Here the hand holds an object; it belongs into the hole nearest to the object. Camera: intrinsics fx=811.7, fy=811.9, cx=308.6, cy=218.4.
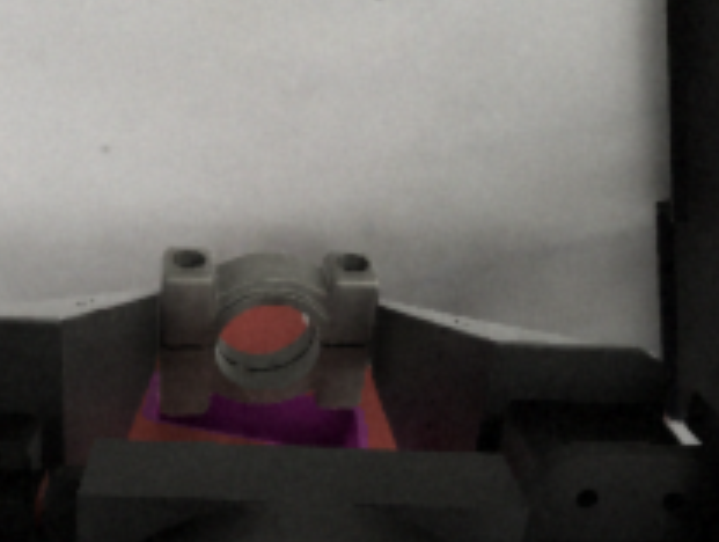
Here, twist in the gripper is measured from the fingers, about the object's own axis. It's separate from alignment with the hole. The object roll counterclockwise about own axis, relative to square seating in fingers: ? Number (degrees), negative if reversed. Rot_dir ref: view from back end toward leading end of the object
+7
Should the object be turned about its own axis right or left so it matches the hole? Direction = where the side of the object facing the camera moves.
Left
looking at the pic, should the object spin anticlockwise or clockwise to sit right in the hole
clockwise
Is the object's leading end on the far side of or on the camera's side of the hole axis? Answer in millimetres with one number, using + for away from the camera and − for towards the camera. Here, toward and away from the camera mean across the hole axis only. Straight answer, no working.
-5.9
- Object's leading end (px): (258, 397)
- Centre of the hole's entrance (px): (259, 412)
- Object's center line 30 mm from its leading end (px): (268, 294)
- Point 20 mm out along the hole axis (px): (278, 352)
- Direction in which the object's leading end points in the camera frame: [-0.10, 0.88, 0.46]
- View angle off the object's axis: 50°
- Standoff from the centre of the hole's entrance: 9.6 mm
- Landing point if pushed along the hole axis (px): (249, 426)
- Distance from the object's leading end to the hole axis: 6.0 mm
